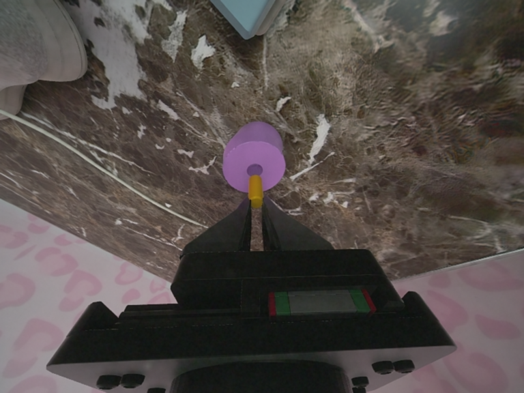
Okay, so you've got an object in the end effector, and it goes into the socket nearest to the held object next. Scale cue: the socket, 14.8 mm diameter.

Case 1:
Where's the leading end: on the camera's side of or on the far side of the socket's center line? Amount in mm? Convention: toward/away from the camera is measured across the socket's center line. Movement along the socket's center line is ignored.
far side, 4.2 mm

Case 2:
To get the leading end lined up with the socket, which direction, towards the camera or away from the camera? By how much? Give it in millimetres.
towards, 4.2 mm

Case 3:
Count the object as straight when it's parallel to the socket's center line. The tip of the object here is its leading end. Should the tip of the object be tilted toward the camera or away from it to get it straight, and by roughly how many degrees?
Toward the camera, 7°

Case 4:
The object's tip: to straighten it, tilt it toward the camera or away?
Toward, by 7°.

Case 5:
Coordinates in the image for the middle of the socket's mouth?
[254, 170]

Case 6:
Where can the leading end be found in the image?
[255, 179]

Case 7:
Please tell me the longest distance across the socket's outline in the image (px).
16 px

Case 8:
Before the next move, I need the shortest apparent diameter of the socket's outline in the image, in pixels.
13 px

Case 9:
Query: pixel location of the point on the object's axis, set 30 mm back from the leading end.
[256, 201]

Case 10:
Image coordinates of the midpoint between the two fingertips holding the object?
[256, 204]

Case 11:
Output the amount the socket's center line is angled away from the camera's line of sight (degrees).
37 degrees

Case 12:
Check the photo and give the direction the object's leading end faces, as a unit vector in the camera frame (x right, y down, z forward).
[-0.05, -0.63, 0.78]

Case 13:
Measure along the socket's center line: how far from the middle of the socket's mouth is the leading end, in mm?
8.2 mm

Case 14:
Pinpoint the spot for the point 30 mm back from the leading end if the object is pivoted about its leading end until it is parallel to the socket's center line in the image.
[259, 204]

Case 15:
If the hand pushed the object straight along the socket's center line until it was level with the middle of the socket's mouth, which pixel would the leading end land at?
[254, 174]
